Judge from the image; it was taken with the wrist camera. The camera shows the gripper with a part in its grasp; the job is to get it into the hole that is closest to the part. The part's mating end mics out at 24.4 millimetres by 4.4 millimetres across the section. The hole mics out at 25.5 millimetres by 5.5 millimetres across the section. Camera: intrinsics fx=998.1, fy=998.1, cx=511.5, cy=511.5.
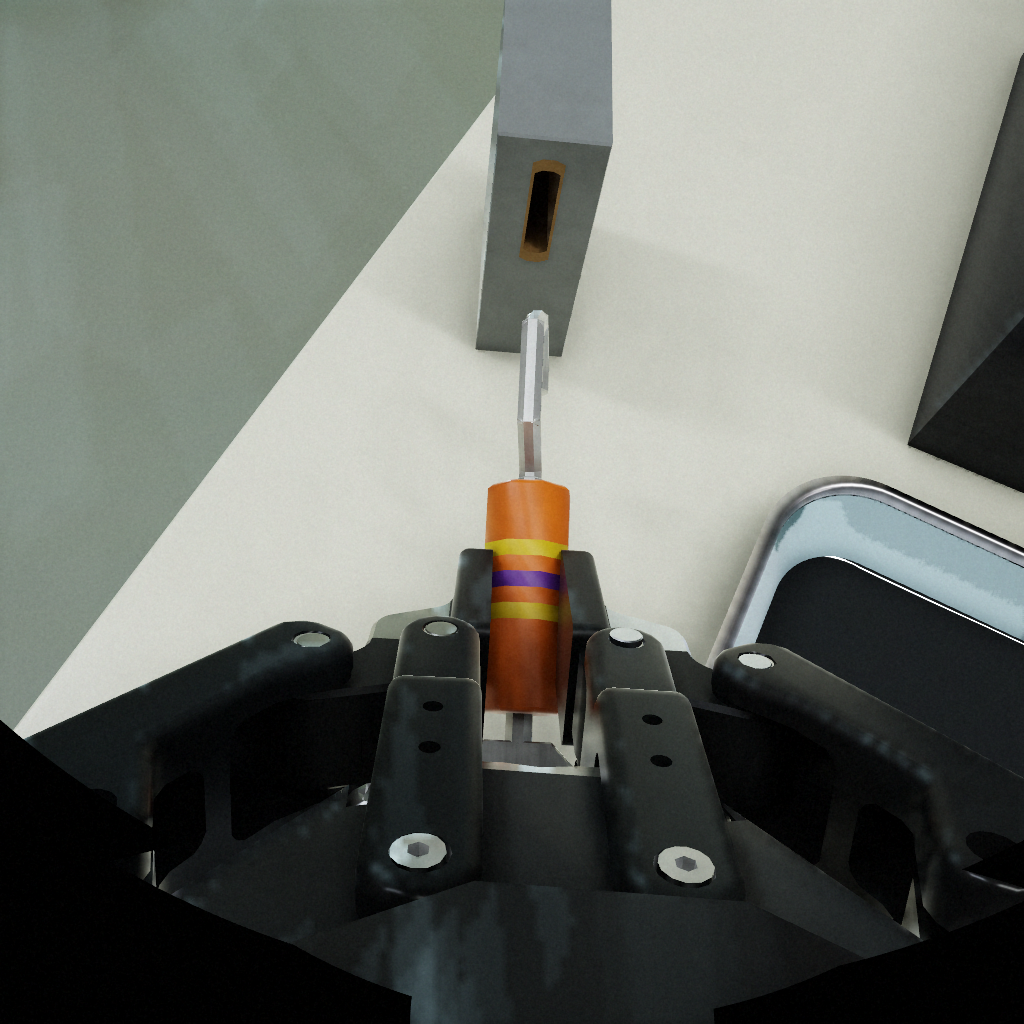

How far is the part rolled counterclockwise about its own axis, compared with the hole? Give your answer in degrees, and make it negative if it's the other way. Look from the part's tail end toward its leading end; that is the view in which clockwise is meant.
+9
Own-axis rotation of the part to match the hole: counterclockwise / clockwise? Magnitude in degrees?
9° clockwise
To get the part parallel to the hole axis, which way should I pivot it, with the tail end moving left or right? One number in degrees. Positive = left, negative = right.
-1
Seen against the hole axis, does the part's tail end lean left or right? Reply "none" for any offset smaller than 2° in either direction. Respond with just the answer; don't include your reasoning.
none
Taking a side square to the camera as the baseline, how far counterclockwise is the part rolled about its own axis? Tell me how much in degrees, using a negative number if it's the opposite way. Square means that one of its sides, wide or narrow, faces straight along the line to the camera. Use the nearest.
+4
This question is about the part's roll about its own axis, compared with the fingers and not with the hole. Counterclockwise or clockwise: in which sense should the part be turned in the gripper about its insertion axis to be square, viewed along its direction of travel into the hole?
Clockwise
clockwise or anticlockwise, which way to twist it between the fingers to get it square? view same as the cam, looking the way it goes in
clockwise
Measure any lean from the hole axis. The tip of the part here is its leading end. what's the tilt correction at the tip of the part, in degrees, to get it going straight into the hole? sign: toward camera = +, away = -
-12°
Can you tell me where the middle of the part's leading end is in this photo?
(537, 310)
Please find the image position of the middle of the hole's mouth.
(541, 214)
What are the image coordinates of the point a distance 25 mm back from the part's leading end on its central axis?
(532, 424)
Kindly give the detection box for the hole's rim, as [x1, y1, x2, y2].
[522, 169, 561, 253]
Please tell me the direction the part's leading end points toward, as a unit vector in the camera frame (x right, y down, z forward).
[0.05, -0.97, 0.24]
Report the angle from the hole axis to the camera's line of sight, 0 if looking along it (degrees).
47
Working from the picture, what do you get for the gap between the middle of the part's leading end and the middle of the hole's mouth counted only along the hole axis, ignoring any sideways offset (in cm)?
2.67
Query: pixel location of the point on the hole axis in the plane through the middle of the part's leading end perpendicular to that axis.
(538, 312)
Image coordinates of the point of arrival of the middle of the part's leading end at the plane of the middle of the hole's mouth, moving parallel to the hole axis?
(540, 212)
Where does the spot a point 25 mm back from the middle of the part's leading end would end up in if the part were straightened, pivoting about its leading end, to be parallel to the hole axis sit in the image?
(534, 413)
